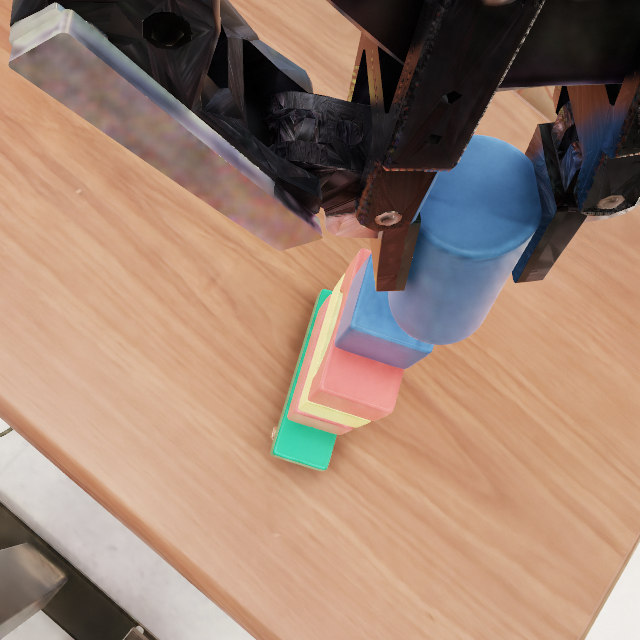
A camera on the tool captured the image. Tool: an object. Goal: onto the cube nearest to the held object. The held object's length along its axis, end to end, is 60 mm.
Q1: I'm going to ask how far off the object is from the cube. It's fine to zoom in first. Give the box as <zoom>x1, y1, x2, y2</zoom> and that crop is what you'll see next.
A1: <zoom>310, 140, 640, 470</zoom>
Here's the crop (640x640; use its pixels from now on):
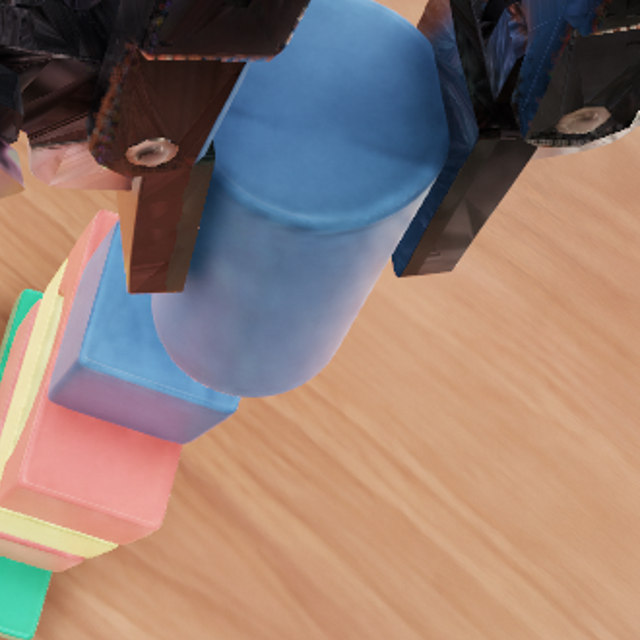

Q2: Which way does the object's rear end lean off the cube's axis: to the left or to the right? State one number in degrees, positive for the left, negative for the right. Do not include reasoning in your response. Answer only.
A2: 12

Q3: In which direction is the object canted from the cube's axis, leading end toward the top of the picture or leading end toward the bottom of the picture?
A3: Down

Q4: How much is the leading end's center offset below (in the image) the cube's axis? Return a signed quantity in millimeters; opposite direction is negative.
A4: 7

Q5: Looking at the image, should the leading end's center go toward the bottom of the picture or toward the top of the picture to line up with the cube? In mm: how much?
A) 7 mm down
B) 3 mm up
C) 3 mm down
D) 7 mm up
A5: D
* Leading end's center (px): (248, 306)
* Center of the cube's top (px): (179, 312)
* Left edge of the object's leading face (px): (150, 308)
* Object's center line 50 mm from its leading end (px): (305, 151)
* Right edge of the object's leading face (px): (347, 303)
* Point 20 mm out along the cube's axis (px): (216, 276)
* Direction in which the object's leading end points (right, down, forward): [0.03, 0.33, 0.94]
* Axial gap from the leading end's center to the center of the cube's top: 27 mm
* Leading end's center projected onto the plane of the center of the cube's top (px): (194, 351)
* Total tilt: 13 deg
